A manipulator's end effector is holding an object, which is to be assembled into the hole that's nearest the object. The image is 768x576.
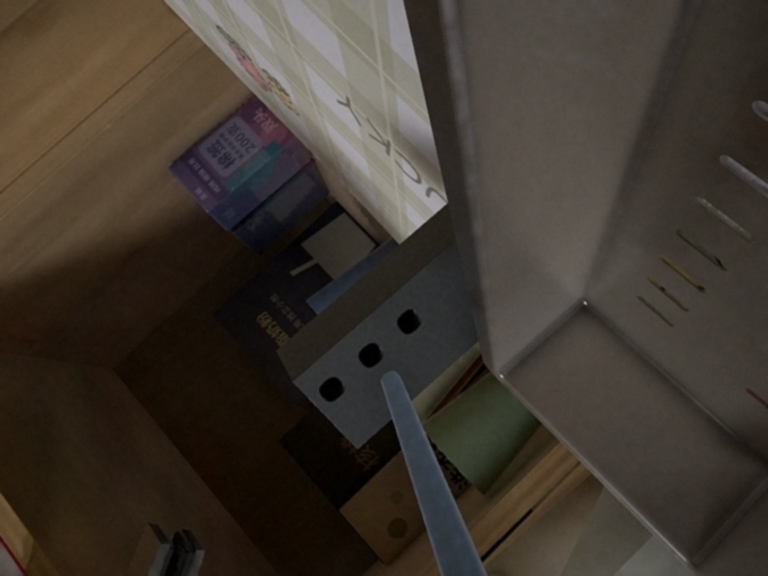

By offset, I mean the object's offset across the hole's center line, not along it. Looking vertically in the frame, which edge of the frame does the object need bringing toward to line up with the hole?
The bottom edge
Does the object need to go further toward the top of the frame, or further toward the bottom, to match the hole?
Further toward the bottom
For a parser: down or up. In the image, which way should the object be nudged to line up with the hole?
down
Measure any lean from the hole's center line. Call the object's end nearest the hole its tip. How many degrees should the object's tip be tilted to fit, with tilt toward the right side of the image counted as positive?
-12°
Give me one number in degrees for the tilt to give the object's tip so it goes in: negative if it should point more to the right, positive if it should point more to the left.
+12°
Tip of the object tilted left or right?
Right
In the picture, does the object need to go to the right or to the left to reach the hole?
It needs to go to the right.
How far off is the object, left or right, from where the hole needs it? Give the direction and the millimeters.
2.7 mm left
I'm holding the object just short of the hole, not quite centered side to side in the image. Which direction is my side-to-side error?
Leftward.
